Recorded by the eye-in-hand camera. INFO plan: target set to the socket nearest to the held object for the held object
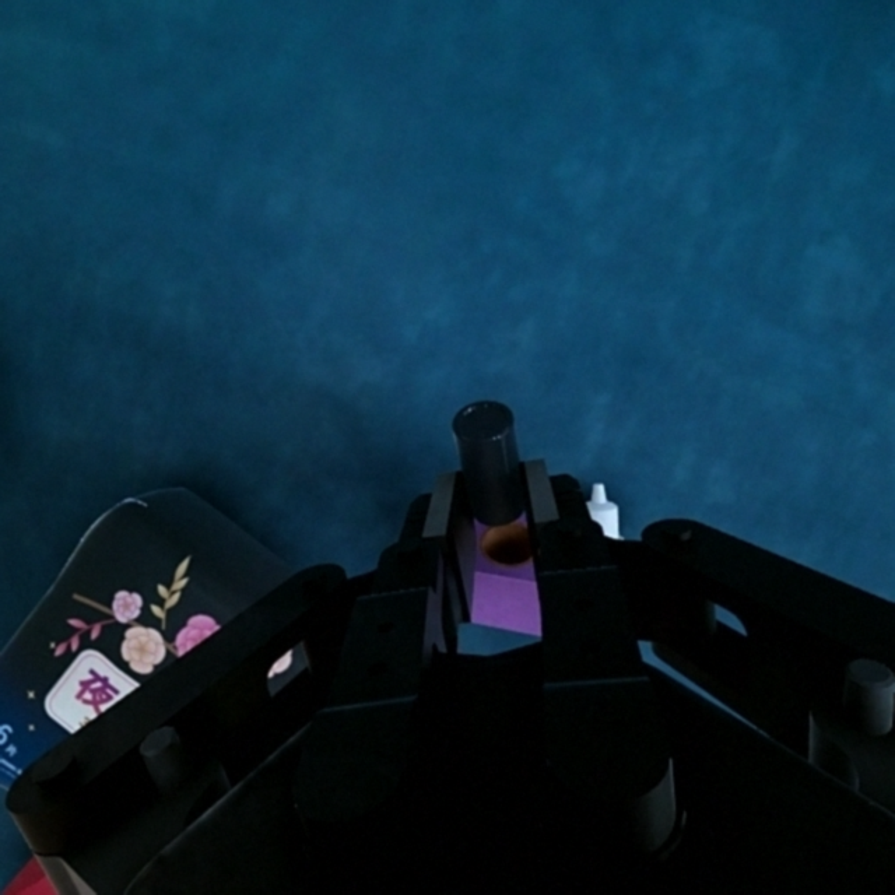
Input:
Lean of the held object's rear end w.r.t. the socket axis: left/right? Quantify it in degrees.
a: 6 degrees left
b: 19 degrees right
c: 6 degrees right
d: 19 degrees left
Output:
a

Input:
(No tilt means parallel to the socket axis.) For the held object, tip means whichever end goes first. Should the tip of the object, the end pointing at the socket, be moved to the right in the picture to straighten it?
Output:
No

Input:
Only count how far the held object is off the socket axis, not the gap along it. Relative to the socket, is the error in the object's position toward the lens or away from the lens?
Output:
Toward the lens

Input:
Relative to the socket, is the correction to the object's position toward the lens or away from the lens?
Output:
Away from the lens

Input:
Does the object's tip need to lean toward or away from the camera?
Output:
It needs to lean toward the camera.

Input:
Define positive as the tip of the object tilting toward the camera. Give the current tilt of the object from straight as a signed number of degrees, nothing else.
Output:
-4

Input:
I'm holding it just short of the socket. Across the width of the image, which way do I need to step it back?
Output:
To the right.
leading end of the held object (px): (497, 505)
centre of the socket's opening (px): (509, 543)
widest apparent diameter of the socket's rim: 54 px
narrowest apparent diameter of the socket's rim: 41 px
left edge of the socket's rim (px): (482, 543)
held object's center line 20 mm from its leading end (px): (488, 453)
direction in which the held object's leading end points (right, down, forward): [0.17, 0.72, 0.67]
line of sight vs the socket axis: 41 degrees
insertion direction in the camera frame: [0.06, 0.77, 0.64]
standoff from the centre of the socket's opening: 19.1 mm
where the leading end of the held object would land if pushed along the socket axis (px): (498, 551)
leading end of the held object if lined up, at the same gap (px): (510, 497)
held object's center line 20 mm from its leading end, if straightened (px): (497, 449)
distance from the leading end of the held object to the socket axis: 4.6 mm
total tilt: 7 degrees
